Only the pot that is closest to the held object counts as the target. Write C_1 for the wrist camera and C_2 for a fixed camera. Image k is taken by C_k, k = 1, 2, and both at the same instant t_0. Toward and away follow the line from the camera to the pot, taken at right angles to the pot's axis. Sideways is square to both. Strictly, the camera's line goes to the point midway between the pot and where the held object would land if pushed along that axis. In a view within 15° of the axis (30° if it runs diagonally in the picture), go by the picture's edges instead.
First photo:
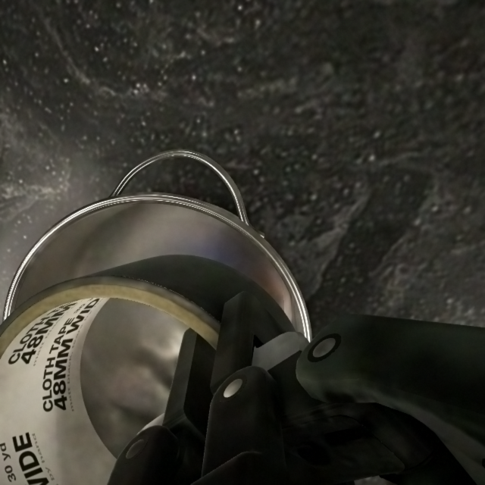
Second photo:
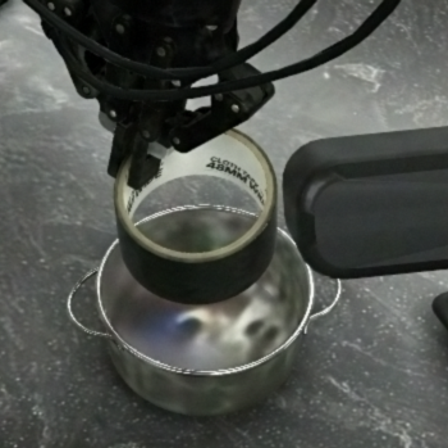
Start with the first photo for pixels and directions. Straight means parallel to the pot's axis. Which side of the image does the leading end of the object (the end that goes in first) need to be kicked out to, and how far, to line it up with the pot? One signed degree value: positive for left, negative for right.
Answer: 12°
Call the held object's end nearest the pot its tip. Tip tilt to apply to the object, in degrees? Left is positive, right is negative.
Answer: +12°
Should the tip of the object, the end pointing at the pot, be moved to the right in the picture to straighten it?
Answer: No
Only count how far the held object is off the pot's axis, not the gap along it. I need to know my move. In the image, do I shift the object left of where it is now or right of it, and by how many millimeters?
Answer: Left of it, 14.3 mm
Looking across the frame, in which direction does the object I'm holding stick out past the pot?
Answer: To the right.
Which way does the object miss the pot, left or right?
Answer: right
